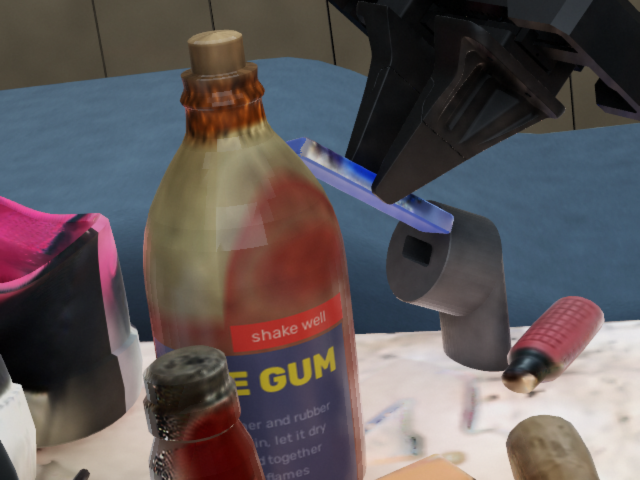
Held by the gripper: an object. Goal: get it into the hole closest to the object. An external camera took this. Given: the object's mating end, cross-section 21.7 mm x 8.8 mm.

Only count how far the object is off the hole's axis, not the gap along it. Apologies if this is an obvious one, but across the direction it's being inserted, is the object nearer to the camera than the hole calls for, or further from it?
nearer
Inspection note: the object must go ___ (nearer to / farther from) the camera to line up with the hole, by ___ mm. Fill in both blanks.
Farther from, 13.2 mm
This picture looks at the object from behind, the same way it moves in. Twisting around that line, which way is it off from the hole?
Counterclockwise.
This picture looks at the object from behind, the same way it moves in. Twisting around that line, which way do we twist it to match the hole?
Clockwise.
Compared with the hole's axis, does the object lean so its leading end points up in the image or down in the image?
Down
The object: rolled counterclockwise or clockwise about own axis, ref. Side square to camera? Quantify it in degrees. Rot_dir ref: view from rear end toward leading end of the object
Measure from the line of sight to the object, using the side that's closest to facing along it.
14° counterclockwise
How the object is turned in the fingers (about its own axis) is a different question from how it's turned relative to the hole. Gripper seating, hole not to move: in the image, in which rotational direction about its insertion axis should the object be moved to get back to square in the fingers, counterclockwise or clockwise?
Clockwise
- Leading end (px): (439, 224)
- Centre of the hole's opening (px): (417, 250)
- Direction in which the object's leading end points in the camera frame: [0.76, 0.37, 0.53]
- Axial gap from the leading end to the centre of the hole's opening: 2.1 mm
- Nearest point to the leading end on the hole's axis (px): (413, 249)
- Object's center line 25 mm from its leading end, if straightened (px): (391, 210)
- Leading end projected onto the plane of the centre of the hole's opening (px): (443, 225)
